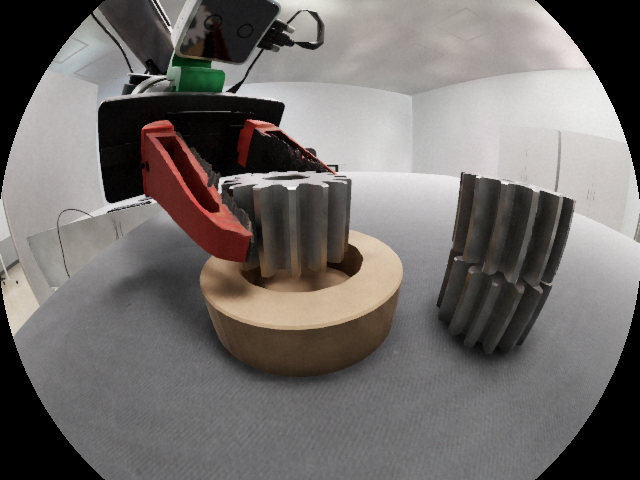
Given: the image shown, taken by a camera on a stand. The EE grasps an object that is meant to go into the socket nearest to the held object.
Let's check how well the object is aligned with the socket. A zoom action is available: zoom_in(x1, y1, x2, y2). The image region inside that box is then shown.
zoom_in(170, 140, 410, 380)
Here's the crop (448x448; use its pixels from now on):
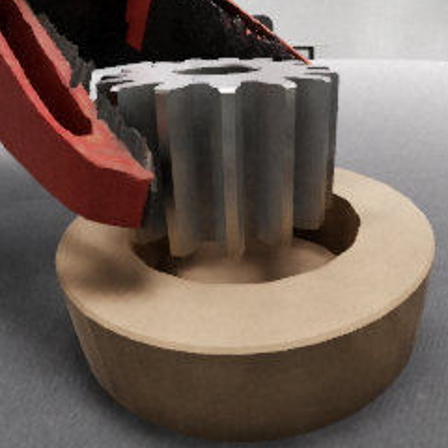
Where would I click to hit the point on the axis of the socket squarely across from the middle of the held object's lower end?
x=242, y=204
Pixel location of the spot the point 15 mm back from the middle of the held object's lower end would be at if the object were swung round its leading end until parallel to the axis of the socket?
x=216, y=124
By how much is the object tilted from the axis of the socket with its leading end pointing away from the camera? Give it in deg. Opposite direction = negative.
2
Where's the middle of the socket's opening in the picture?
x=242, y=217
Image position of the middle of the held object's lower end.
x=221, y=200
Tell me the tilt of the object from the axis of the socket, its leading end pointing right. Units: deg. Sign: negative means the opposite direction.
-1
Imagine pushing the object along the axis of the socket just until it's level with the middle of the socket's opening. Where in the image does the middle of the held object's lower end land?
x=222, y=213
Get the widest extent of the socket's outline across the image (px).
234
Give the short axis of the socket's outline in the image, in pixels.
107
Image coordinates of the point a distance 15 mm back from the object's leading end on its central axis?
x=218, y=125
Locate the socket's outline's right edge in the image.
x=355, y=208
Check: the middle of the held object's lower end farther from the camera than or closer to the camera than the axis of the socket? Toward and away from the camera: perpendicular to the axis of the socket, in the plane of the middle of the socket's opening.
farther
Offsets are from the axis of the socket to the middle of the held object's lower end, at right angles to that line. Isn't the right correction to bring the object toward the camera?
Yes
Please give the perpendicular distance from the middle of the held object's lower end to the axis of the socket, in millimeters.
4.6
